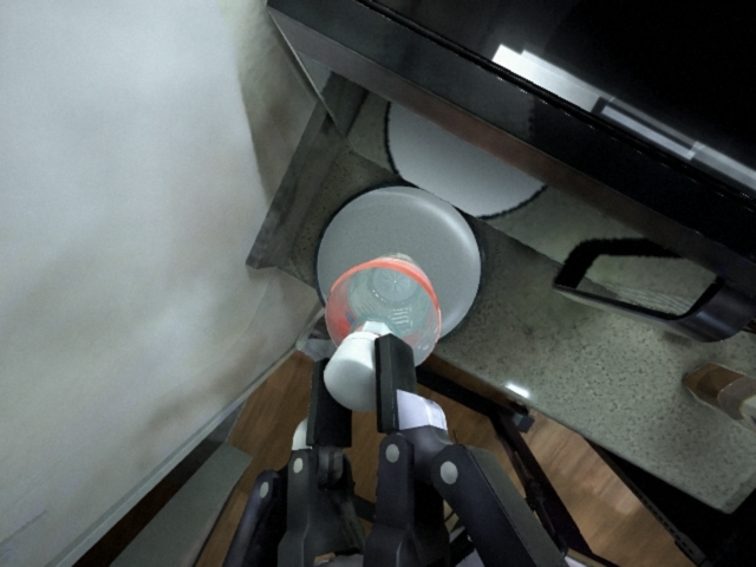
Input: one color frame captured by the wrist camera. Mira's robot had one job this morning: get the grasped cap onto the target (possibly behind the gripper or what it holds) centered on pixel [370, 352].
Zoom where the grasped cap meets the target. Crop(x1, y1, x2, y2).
crop(320, 320, 440, 440)
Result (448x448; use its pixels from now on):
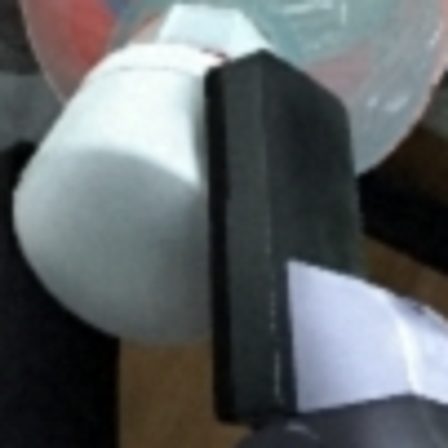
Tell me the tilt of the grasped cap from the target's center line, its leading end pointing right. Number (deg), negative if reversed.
7
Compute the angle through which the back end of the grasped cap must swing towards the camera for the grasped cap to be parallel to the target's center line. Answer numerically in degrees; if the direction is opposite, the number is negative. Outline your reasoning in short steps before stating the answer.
If it were straight, the grasped cap would be seen about 24° from end-on
It's seen about 43° from end-on
Its back end leans 43 - 24 = 19° farther from the camera, so its leading end points closer to the camera
=> 19
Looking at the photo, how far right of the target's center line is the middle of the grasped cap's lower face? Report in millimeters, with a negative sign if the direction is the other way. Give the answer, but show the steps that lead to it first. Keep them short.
Leading end at (182, 144), target at (188, 121)
Gap along the axis ≈ 8.7 mm
Pushed straight on, it lands at (190, 119)
Its miss has a component of 2.1 px right
Scale that way ≈ 7.11 px/mm
Offset = 2.1 / 7.11 = 0.3 mm
=> 0.3
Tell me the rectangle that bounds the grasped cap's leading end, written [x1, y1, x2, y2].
[75, 42, 296, 238]
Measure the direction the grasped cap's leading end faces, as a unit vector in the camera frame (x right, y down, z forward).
[0.30, -0.38, 0.87]
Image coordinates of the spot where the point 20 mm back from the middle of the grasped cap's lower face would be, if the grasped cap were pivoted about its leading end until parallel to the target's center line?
(159, 214)
